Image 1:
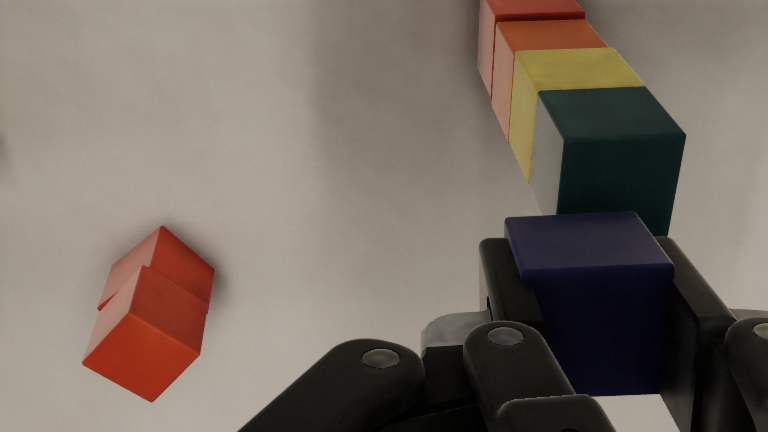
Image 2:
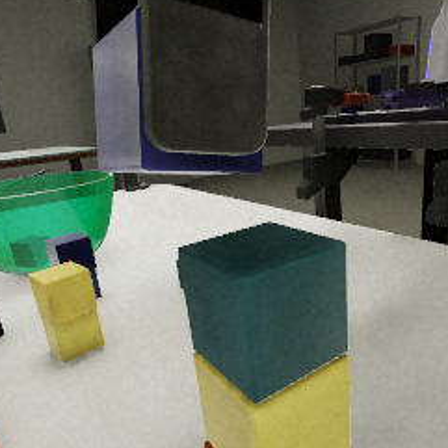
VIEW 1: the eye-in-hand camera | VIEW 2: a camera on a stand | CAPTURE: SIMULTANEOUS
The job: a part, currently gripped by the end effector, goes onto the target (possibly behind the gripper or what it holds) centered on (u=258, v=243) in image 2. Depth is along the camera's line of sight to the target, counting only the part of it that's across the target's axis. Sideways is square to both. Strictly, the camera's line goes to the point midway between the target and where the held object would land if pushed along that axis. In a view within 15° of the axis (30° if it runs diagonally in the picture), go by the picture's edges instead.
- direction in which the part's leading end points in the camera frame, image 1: [0.01, -0.36, 0.93]
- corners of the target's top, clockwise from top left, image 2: [174, 246], [270, 219], [349, 240], [240, 280]
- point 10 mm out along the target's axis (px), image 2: [254, 195]
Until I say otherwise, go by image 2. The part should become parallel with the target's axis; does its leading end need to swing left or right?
right
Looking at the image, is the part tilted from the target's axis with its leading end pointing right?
no
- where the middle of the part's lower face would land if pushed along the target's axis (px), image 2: [188, 241]
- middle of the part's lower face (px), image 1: [568, 272]
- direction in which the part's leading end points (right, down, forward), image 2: [-0.01, 0.99, 0.15]
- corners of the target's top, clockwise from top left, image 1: [564, 138], [689, 133], [668, 240], [552, 246]
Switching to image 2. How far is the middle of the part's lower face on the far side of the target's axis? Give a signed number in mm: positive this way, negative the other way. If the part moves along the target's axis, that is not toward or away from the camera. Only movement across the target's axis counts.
7.6
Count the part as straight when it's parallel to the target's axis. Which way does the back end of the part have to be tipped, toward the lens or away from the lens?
Toward the lens
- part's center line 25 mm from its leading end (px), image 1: [595, 333]
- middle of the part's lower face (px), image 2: [178, 172]
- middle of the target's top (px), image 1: [618, 191]
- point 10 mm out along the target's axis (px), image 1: [634, 216]
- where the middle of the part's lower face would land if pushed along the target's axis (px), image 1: [550, 231]
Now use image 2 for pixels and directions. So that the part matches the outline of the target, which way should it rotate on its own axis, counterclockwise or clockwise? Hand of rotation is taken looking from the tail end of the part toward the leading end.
clockwise
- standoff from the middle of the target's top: 15.1 mm
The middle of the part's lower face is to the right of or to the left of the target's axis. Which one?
left
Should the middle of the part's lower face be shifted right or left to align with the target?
right
